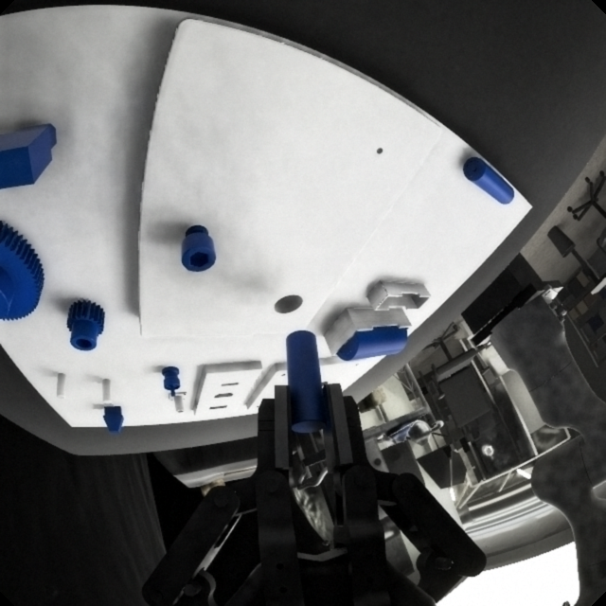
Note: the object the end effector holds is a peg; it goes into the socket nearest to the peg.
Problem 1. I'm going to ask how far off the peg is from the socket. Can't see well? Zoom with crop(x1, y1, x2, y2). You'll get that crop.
crop(230, 230, 430, 430)
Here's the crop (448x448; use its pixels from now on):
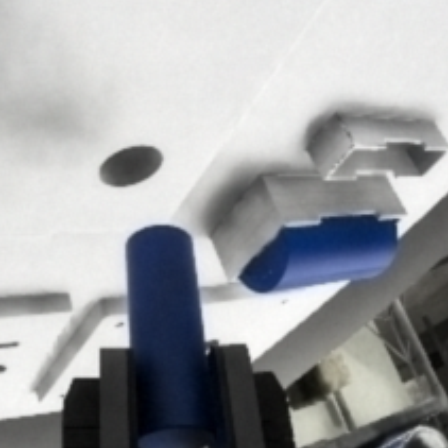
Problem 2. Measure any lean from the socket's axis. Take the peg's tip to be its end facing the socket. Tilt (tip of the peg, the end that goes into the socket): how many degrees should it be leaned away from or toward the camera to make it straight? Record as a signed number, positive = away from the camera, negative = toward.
-12.4°
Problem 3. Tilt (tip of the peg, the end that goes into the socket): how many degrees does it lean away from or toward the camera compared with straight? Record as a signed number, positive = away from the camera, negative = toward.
12.4°
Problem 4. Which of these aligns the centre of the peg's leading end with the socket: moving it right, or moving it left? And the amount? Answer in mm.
0.0 mm
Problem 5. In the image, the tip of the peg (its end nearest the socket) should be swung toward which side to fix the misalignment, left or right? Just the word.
left
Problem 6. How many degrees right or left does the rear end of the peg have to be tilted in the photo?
12.0° right.
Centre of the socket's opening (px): (131, 167)
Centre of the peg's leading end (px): (159, 244)
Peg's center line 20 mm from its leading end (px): (165, 317)
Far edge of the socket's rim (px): (136, 183)
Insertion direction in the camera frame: [-0.31, -0.78, 0.54]
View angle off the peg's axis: 52.5 deg
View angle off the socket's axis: 56.6 deg
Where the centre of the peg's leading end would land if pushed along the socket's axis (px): (131, 167)
